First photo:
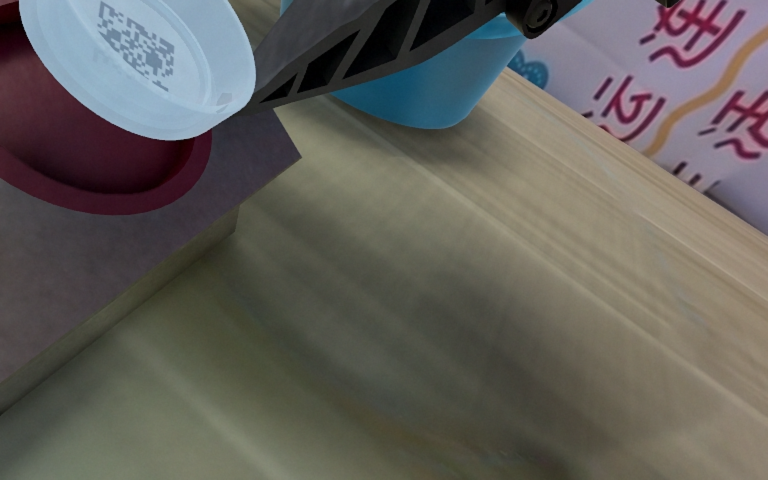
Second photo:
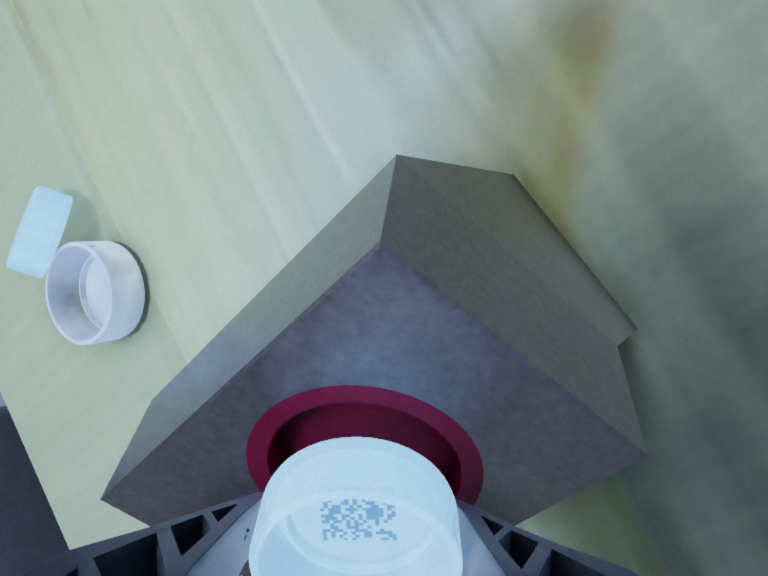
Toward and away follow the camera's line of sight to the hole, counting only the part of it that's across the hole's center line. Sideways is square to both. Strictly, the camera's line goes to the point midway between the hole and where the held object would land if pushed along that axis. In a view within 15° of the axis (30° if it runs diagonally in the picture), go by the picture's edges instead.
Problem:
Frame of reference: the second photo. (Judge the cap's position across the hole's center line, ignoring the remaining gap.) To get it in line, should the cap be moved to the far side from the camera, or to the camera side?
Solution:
To the far side from the camera, 5 mm.
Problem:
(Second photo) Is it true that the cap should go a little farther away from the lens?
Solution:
Yes
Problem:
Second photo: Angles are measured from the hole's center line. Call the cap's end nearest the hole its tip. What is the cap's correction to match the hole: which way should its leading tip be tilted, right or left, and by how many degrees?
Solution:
Right, 3 degrees
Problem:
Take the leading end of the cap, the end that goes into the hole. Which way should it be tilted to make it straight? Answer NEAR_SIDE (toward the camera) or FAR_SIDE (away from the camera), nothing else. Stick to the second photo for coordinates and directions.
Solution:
NEAR_SIDE
